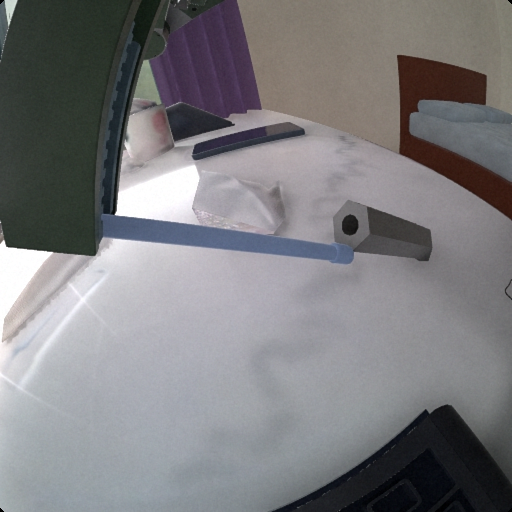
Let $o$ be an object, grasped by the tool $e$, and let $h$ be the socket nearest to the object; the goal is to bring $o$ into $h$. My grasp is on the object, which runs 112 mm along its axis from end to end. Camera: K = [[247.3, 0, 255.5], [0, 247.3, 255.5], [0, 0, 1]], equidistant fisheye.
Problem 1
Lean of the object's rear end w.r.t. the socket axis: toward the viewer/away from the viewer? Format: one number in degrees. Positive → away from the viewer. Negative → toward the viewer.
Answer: 5
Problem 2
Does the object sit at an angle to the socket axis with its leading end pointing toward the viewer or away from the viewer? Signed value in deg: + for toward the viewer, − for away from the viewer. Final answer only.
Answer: 5
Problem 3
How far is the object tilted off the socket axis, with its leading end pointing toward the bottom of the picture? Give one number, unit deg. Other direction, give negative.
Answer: 3
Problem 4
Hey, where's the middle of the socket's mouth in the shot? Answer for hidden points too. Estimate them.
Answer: (350,224)
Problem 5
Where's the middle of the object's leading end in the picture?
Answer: (347,255)
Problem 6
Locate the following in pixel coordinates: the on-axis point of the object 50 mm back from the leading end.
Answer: (205,233)
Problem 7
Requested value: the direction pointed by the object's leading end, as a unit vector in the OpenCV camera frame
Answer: [0.90, 0.11, 0.41]
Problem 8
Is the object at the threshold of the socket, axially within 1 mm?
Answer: yes
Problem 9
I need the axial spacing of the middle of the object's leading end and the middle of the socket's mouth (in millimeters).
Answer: 0.9 mm
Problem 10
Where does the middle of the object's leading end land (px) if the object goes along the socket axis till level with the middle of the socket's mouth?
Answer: (349,255)
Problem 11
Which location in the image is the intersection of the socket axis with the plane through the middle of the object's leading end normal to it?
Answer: (348,224)
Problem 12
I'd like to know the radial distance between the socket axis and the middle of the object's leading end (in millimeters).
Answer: 10.8 mm
